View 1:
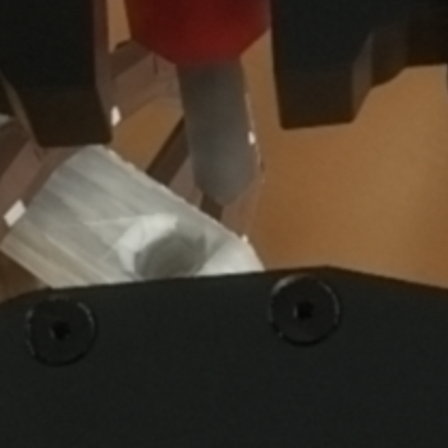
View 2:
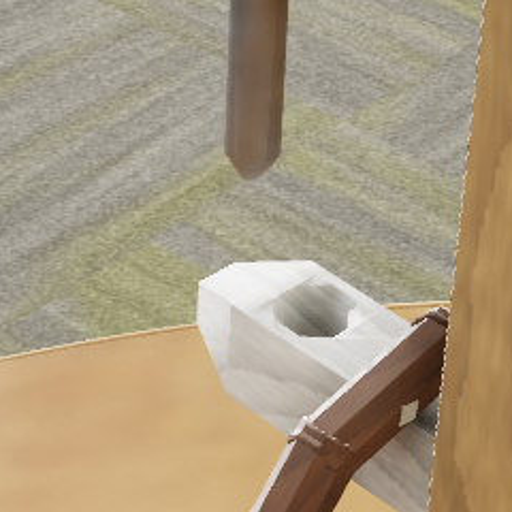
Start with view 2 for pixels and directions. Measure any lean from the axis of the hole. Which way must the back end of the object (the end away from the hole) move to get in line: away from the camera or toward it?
Away from the camera

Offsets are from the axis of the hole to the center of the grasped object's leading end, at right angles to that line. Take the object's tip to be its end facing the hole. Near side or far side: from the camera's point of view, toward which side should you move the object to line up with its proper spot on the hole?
Near side

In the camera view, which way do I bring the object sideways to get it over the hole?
To the right

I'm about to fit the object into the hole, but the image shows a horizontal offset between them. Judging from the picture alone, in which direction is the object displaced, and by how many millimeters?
Left, 8.0 mm.
